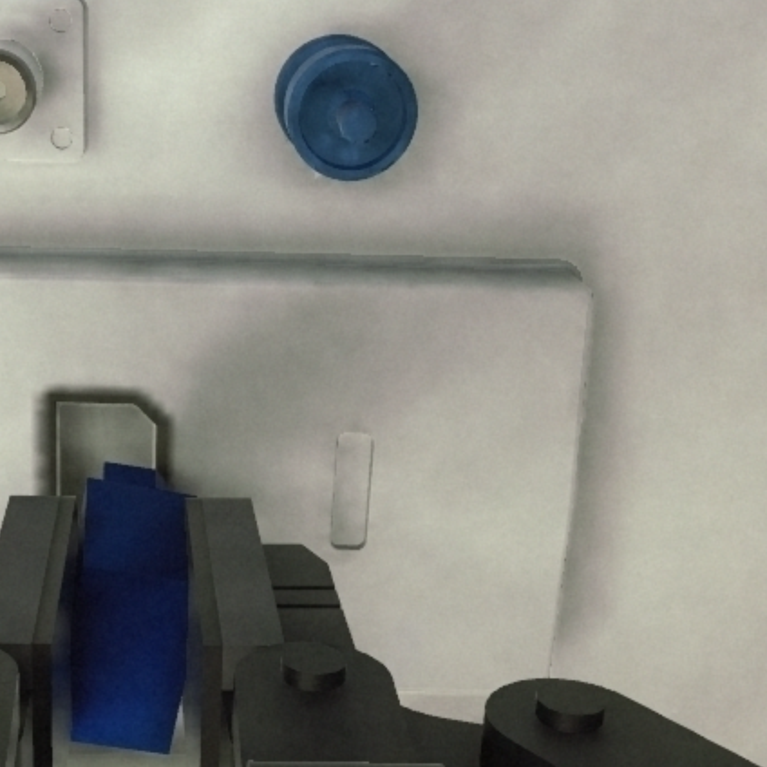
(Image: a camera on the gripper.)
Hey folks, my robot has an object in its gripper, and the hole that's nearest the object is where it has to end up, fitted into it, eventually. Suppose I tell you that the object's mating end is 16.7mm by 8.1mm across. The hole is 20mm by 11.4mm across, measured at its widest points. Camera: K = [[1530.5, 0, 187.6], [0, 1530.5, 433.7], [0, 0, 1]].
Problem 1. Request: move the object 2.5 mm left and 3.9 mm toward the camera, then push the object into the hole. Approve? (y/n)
No. Swing the object's rear end 9° toward the camera, pivoting on its leading end. Turn it 9° counterclockwise, as seen from its rear end. Then make that move, and push it straight in.
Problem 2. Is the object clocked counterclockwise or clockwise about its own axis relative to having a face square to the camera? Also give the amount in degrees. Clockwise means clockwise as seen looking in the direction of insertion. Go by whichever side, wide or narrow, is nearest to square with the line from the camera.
Clockwise, 10°
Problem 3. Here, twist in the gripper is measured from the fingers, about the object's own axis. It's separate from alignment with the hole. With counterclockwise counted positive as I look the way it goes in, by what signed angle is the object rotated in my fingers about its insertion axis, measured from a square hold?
-9°
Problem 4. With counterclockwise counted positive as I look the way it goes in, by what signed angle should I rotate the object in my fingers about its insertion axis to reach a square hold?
9°
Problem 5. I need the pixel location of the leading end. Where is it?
(126, 529)
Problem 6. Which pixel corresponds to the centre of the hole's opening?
(105, 486)
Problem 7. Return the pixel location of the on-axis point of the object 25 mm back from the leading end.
(127, 660)
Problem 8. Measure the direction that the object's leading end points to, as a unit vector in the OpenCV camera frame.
[-0.04, -0.46, 0.89]
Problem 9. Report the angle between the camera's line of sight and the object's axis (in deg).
31°
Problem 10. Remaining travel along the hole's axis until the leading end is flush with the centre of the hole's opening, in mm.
3.3 mm
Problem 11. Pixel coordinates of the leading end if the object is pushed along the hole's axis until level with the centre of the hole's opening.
(126, 519)
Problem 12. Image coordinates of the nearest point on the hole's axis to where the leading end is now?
(105, 496)
